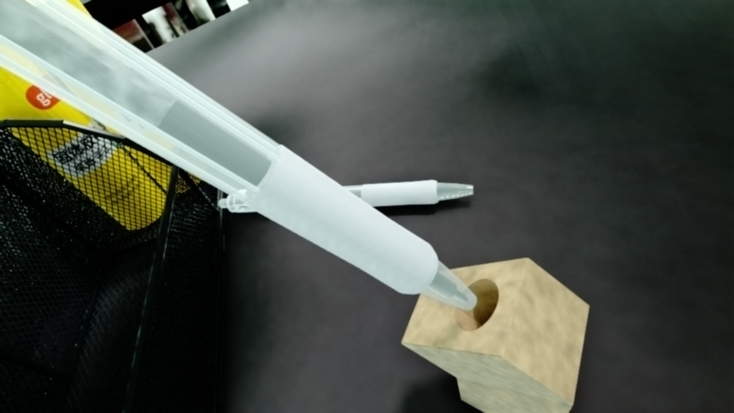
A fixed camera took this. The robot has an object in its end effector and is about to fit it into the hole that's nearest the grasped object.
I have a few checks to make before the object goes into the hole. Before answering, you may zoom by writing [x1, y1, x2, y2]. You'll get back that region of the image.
[330, 150, 560, 380]
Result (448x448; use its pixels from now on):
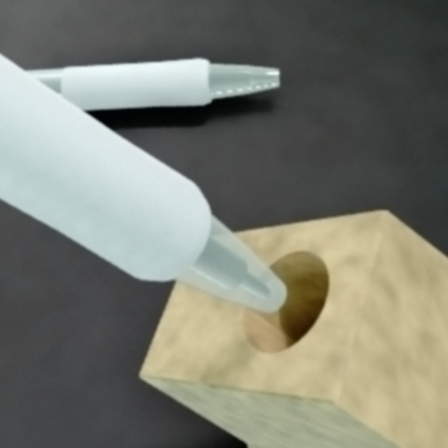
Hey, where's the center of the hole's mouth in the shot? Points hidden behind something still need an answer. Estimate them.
(283, 300)
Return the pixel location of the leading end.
(271, 295)
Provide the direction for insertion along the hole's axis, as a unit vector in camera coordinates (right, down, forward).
[0.79, 0.56, 0.25]
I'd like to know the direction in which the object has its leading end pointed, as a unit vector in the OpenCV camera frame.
[0.75, 0.50, 0.44]
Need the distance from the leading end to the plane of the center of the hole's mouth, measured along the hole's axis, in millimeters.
2.2 mm
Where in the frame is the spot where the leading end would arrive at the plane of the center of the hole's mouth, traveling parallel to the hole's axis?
(285, 305)
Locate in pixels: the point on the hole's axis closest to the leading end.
(270, 291)
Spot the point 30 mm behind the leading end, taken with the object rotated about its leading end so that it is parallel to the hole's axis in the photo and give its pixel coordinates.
(73, 158)
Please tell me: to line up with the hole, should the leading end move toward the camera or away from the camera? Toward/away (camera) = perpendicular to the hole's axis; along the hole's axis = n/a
away
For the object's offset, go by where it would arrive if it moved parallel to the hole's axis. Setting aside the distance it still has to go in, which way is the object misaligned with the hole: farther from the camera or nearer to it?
Nearer
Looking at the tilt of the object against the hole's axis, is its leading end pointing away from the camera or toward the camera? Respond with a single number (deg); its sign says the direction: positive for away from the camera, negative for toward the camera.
11
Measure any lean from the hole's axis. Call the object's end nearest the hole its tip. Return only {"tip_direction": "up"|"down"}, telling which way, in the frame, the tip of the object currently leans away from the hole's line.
{"tip_direction": "up"}
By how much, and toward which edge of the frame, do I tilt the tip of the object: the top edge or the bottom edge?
2° toward the bottom edge
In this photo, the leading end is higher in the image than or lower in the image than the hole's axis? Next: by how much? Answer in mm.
lower, 0.4 mm
